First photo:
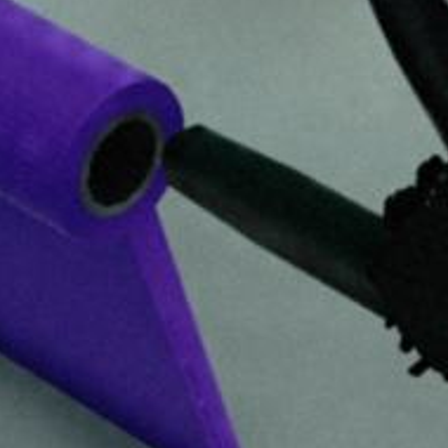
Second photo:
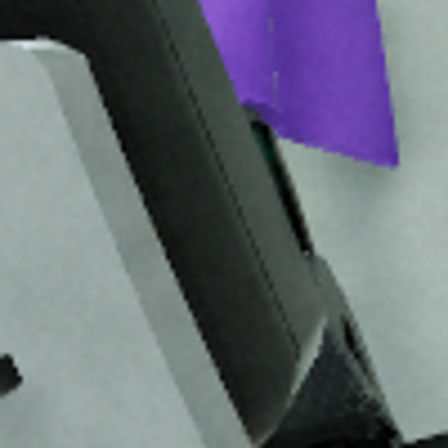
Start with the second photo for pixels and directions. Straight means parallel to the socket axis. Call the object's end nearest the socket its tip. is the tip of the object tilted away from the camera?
no

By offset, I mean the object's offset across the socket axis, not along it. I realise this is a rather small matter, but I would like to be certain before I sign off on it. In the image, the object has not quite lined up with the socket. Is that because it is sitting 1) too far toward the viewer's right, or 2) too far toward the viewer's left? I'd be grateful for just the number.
1

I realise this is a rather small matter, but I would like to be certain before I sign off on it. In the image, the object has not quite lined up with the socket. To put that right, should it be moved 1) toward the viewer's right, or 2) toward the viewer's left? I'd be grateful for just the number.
2

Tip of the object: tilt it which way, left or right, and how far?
13° to the right

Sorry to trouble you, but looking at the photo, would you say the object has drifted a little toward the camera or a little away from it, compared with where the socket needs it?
toward

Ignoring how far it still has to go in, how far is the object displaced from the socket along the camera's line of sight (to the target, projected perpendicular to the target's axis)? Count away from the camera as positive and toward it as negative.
-3 mm
